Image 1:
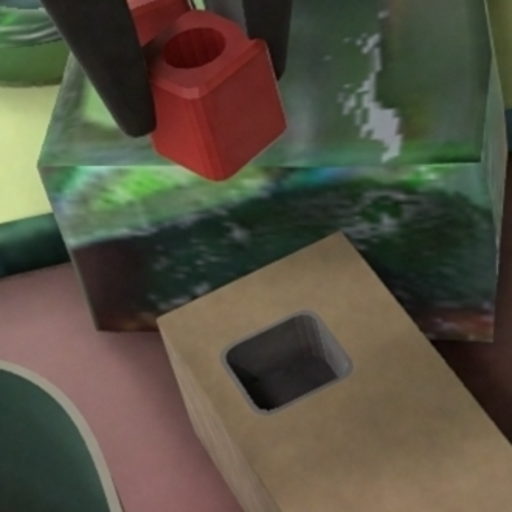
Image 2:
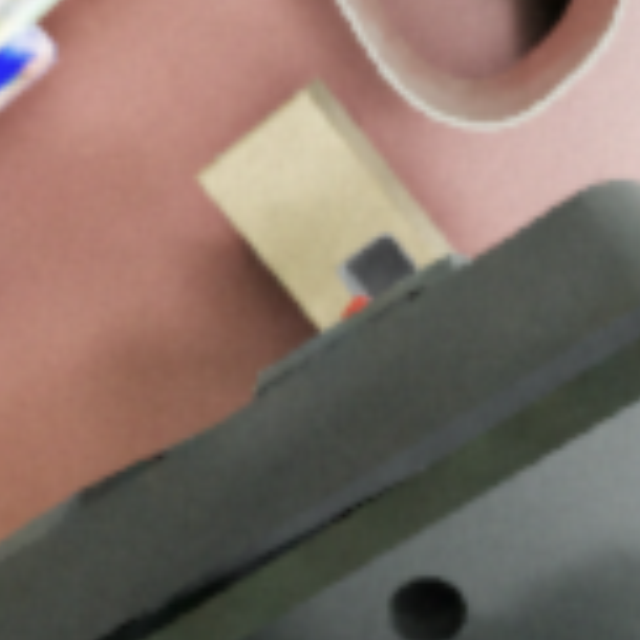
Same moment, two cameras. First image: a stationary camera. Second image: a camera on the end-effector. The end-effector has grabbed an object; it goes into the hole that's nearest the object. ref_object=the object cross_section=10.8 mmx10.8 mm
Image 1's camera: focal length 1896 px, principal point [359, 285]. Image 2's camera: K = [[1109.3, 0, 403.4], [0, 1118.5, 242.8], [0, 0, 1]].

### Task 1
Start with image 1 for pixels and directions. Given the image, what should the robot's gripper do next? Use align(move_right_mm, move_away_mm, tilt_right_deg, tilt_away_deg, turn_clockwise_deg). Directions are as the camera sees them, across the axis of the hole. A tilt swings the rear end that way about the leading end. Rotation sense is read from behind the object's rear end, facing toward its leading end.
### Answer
align(0.2, 0.1, 1, -1, 21)
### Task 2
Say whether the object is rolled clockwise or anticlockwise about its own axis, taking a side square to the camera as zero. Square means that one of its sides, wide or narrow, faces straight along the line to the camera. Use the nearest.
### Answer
Anticlockwise
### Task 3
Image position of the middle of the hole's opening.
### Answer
[285, 361]
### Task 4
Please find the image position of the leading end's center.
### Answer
[222, 141]
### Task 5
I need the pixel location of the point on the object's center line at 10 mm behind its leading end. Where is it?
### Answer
[198, 64]
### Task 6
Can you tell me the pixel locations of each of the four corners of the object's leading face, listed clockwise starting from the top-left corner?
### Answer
[148, 153], [222, 93], [296, 128], [221, 191]
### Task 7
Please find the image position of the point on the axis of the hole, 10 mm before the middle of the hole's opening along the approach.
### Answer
[269, 300]
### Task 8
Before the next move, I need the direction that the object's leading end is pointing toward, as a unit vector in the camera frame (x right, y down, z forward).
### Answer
[0.17, 0.69, 0.70]
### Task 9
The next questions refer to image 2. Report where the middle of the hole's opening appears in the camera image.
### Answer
[381, 276]
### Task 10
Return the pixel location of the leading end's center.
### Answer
[369, 338]
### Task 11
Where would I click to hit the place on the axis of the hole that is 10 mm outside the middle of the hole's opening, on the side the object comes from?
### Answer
[378, 293]
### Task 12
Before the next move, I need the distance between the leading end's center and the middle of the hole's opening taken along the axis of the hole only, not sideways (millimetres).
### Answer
33.7
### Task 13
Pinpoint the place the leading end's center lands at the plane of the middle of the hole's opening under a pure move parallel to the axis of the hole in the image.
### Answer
[382, 275]
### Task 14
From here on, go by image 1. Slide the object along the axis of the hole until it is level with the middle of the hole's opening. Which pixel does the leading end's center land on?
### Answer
[284, 362]
